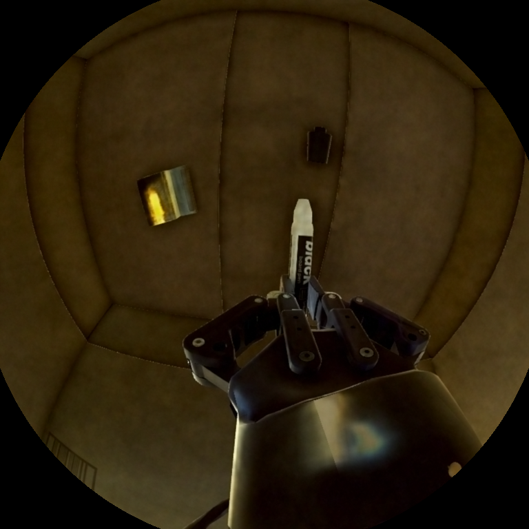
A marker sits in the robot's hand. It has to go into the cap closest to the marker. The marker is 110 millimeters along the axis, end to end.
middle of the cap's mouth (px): (317, 161)
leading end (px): (303, 199)
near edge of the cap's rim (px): (317, 161)
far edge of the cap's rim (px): (316, 161)
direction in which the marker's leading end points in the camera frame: [0.04, -0.99, -0.15]
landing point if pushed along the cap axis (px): (307, 160)
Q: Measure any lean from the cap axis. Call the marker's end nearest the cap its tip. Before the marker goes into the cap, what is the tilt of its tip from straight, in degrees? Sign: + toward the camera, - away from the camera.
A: -21°
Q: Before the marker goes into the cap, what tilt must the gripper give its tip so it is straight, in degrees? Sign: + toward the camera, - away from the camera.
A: +21°
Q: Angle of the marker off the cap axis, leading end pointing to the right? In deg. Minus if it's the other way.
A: -6
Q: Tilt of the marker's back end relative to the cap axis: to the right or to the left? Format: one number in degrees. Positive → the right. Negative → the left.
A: 6
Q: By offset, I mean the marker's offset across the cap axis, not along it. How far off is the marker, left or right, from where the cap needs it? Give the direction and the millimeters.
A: 7 mm left
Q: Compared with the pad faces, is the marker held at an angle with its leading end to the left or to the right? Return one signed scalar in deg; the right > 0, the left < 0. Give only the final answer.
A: 0
